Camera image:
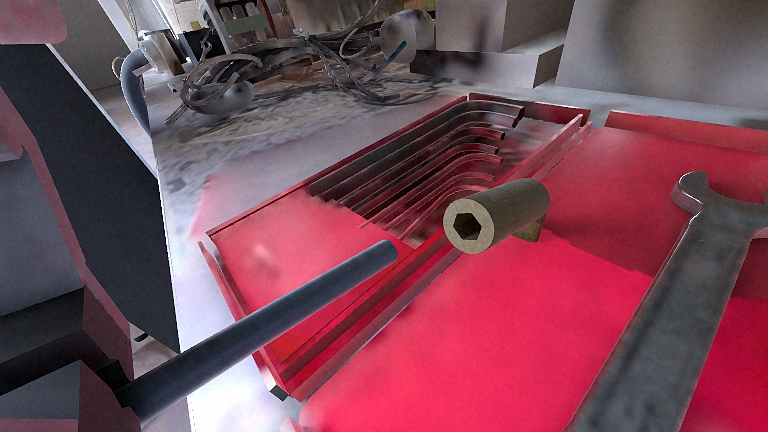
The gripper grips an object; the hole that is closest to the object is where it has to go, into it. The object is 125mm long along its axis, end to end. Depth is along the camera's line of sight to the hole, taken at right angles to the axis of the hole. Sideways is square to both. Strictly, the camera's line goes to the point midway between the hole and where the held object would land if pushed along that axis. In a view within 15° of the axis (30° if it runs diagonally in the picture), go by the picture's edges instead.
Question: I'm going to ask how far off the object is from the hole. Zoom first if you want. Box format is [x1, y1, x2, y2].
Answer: [310, 100, 570, 360]
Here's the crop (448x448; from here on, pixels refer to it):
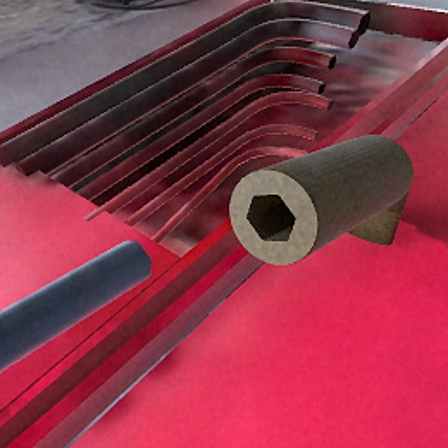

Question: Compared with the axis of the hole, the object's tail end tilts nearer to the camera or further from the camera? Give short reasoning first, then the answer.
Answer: If it were straight, the object would be seen about 52° from end-on
It's seen about 58° from end-on
Its tail end leans 58 - 52 = 6° further from the camera, so its leading end points nearer to the camera
Final answer: further

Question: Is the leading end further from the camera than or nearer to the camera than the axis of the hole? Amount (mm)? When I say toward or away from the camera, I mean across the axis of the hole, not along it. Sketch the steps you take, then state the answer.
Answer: Leading end at (138, 258), hole at (270, 218)
Gap along the axis ≈ 27.6 mm
Pushed straight in, it lands at (249, 211)
Its miss has a component of 15.8 px further from the camera
Scale that way ≈ 4.69 px/mm
Offset = 15.8 / 4.69 = 3.4 mm
Final answer: 3.4 mm further

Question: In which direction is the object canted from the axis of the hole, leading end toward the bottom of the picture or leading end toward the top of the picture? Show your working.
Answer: Leading end at (138, 258)
20 mm back along its center line: (14, 333)
If it were straight, that would be at (11, 311)
The difference has a component of 22.1 px toward the bottom of the picture
At about 8.69 px/mm, that's 22.1 / 8.69 = 2.5 mm
Its tail end leans asin(2.5 / 20) = 7° that way, so its leading end points toward the top of the picture
Final answer: up
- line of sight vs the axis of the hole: 35 degrees
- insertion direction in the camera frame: [0.74, -0.22, 0.63]
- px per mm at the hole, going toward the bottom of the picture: 5.8
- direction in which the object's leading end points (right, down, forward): [0.74, -0.37, 0.56]
